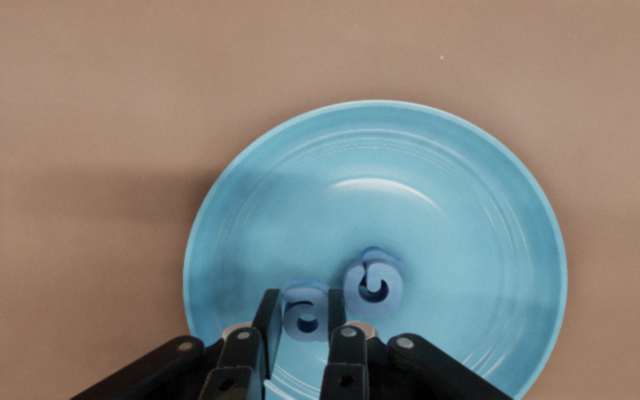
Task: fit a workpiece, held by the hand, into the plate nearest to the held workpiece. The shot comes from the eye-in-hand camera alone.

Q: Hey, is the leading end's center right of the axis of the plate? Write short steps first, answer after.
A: Leading end at (307, 304), plate at (370, 295)
Gap along the axis ≈ 10.0 mm
Pushed straight in, it lands at (309, 296)
Its miss has a component of 61.2 px left
Scale that way ≈ 1.91 px/mm
Offset = 61.2 / 1.91 = 32.0 mm
Final answer: no

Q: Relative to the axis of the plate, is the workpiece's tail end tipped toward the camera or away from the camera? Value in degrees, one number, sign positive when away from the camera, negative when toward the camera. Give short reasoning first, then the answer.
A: Leading end at (307, 304)
10 mm back along its center line: (306, 319)
If it were straight, that would be at (306, 314)
The difference has a component of 5.2 px away from the camera
At about 2.02 px/mm, that's 5.2 / 2.02 = 2.6 mm
Its tail end leans asin(2.6 / 10) = 15° that way, so its leading end points toward the camera
Final answer: 15

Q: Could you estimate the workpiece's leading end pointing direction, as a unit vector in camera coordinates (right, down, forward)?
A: [0.02, -0.40, 0.92]

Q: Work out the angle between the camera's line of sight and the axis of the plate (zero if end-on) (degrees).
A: 25°

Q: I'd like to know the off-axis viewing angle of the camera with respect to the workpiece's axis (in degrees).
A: 41°
